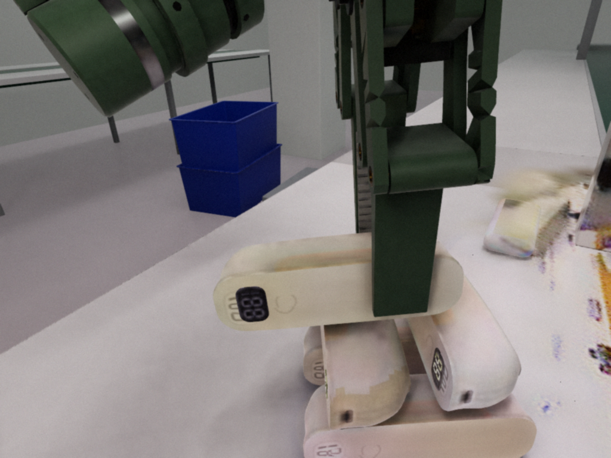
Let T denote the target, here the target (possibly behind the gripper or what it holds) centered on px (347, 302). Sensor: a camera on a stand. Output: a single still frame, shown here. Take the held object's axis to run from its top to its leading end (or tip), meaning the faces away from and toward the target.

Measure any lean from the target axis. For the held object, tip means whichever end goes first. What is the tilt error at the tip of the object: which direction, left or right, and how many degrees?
Right, 4°
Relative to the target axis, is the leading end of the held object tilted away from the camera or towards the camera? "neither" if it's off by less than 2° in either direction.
neither
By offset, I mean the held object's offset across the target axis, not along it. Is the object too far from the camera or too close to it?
Too close to the camera, by 12 mm.
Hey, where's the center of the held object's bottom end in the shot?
x=336, y=305
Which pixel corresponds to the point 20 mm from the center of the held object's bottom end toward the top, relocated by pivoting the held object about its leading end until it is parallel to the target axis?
x=337, y=272
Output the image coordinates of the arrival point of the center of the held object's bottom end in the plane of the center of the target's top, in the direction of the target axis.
x=336, y=316
